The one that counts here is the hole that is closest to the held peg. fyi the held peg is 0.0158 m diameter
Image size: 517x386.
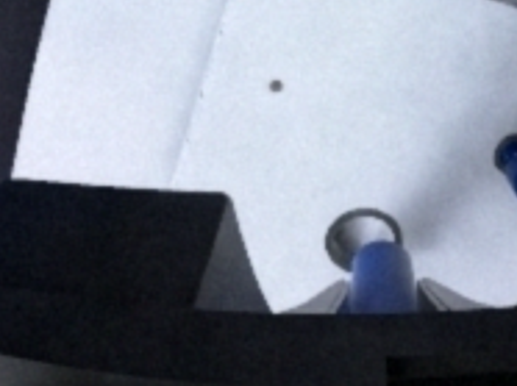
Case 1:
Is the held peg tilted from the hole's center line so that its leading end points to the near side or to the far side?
far side
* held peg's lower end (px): [382, 266]
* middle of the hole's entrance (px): [363, 242]
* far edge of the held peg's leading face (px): [387, 292]
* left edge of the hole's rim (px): [333, 247]
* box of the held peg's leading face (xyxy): [352, 239, 412, 292]
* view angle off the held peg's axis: 22°
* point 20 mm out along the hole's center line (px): [371, 280]
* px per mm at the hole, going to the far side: 3.0
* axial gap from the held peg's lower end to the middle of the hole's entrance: 0.0134 m
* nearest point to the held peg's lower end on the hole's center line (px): [368, 267]
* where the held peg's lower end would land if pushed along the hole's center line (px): [376, 242]
